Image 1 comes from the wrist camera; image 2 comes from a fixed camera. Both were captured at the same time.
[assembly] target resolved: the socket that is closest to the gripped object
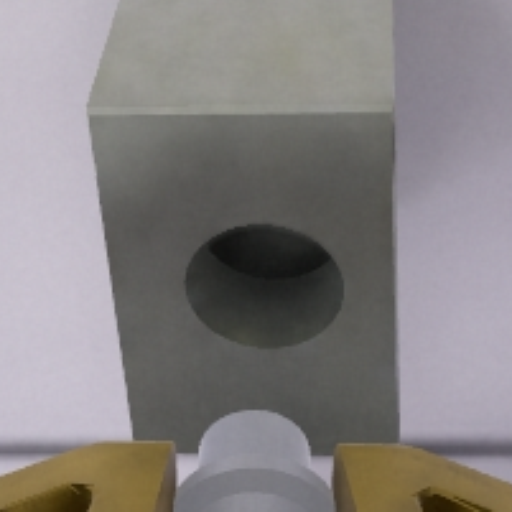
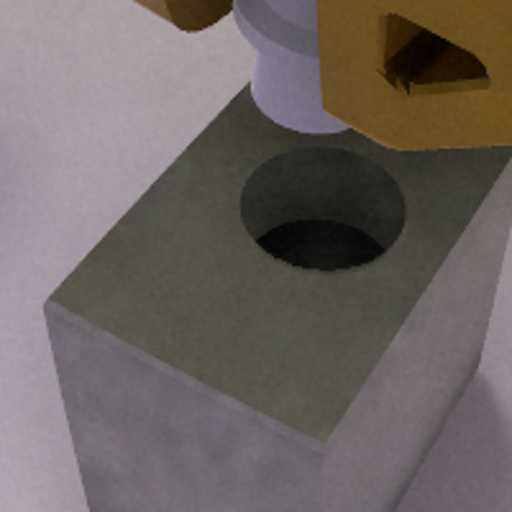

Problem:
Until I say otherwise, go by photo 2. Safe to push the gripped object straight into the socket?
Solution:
Not yet. Swing the gripped object's rear end 5° to the left, pivoting on its leading end. Move the gripped object 1.3 mm to the right and 2.7 mm away from the viewer. Then slide it straight in.
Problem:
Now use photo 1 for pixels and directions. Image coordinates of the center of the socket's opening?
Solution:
[264, 288]
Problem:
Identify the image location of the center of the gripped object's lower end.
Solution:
[254, 453]
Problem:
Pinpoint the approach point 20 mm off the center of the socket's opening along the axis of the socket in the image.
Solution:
[241, 502]
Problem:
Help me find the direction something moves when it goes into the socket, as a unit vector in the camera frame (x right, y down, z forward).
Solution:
[0.08, -0.50, 0.86]
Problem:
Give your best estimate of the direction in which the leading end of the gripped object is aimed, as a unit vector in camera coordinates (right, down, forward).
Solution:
[0.01, -0.44, 0.90]
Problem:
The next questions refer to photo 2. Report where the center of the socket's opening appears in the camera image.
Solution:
[323, 205]
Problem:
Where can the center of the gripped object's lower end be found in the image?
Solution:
[310, 92]
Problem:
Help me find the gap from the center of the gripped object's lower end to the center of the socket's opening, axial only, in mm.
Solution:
13.1
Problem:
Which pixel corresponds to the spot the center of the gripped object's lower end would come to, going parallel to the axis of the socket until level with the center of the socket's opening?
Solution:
[302, 233]
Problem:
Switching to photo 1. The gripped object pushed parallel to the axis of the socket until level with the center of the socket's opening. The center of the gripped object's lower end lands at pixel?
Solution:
[267, 319]
